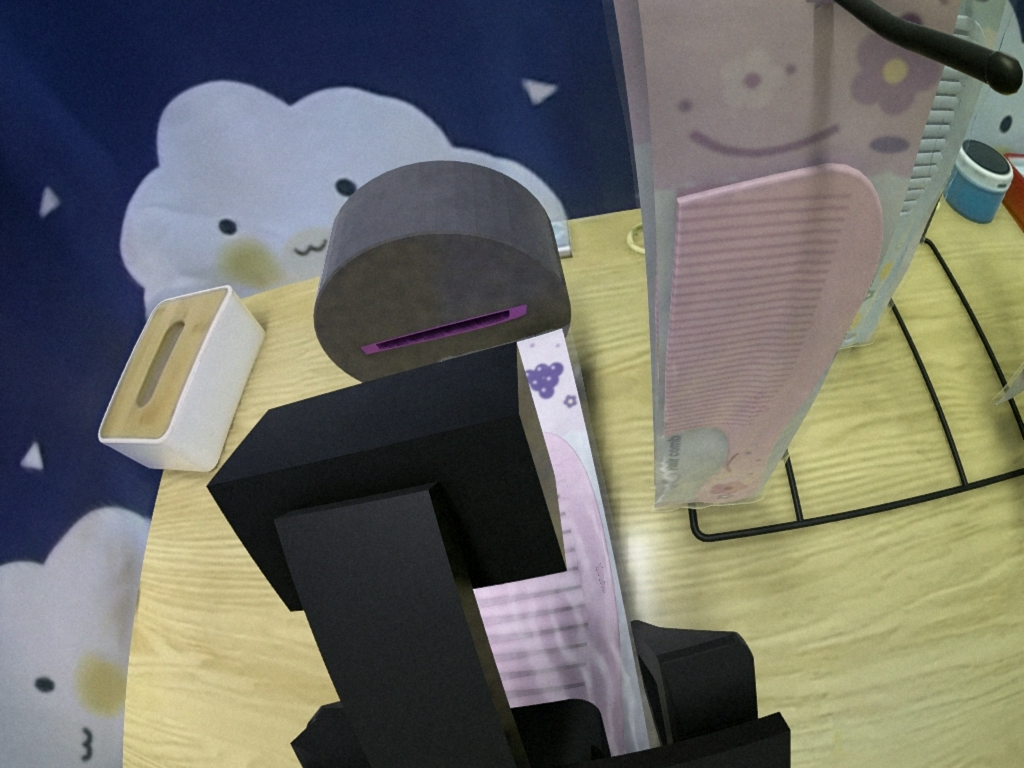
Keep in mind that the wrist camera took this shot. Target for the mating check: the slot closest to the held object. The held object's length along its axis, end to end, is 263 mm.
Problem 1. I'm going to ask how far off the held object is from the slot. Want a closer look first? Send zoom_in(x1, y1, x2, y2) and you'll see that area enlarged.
zoom_in(280, 130, 830, 680)
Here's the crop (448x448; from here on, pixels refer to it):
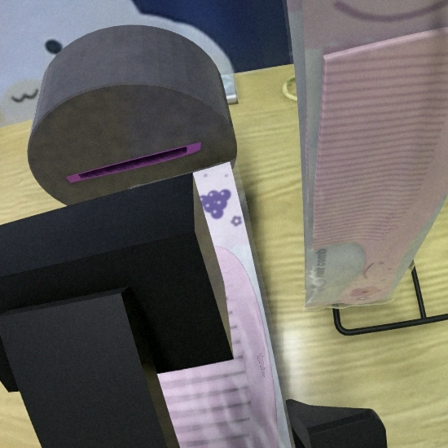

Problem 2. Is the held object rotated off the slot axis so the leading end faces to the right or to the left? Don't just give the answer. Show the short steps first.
Leading end at (180, 172)
50 mm back along its center line: (194, 254)
If it were straight, that would be at (188, 253)
The difference has a component of 6.1 px to the right
At about 2.01 px/mm, that's 6.1 / 2.01 = 3.0 mm
Its tail end leans asin(3.0 / 50) = 3° that way, so its leading end points to the left
Final answer: Left

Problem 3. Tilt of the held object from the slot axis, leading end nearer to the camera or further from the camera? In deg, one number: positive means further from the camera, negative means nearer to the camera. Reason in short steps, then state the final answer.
Leading end at (180, 172)
50 mm back along its center line: (194, 254)
If it were straight, that would be at (188, 253)
The difference has a component of 2.2 px further from the camera
At about 0.92 px/mm, that's 2.2 / 0.92 = 2.4 mm
Its tail end leans asin(2.4 / 50) = 3° that way, so its leading end points nearer to the camera
Final answer: -3

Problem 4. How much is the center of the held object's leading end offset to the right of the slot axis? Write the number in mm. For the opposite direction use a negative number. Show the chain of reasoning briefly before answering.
Leading end at (180, 172), slot at (132, 164)
Gap along the axis ≈ 10.1 mm
Pushed straight in, it lands at (178, 159)
Its miss has a component of 46.7 px to the right
Scale that way ≈ 1.75 px/mm
Offset = 46.7 / 1.75 = 26.7 mm
Final answer: 26.7

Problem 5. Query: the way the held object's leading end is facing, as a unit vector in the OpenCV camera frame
[-0.15, -0.85, 0.50]

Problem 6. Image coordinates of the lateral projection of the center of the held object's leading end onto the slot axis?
(132, 178)
